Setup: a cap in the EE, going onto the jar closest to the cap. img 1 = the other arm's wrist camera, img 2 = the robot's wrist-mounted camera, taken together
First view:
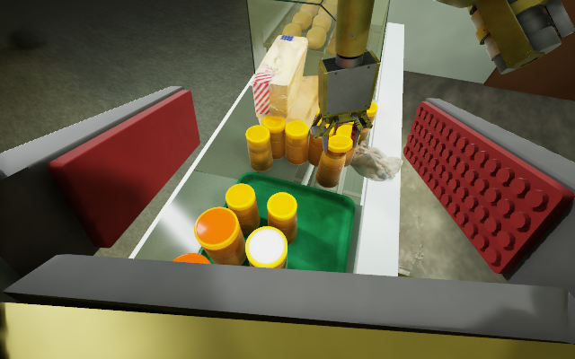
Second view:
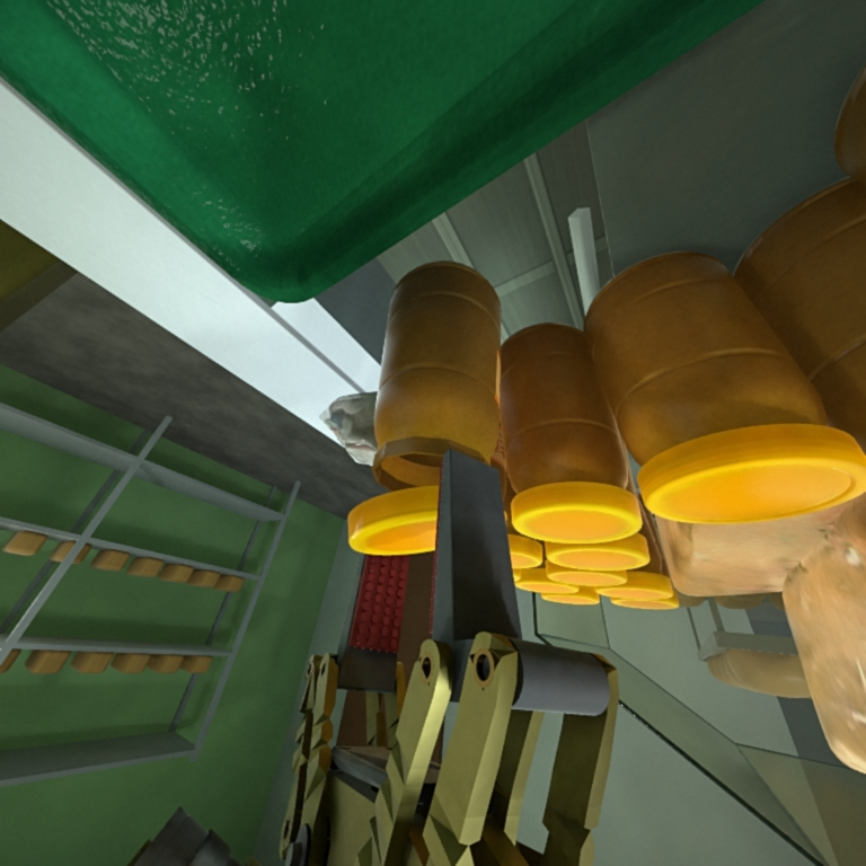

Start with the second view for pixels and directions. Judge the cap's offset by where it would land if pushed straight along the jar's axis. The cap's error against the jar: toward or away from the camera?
Away

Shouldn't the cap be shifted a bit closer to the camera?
Yes

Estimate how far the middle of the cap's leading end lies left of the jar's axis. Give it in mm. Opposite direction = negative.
3

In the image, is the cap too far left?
Yes

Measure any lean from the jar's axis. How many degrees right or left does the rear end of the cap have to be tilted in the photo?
15° left.
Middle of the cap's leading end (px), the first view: x=339, y=145
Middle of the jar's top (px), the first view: x=335, y=149
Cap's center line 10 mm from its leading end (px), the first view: x=339, y=141
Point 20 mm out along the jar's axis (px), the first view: x=337, y=143
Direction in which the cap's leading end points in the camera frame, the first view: [0.13, 0.74, 0.66]
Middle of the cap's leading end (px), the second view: x=418, y=513
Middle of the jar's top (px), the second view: x=430, y=481
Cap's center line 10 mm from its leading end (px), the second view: x=421, y=536
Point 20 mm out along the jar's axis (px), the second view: x=424, y=527
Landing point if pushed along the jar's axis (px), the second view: x=422, y=485
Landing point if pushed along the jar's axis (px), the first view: x=338, y=149

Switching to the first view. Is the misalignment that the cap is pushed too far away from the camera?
Yes

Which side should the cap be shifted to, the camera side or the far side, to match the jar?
The camera side, 3 mm.
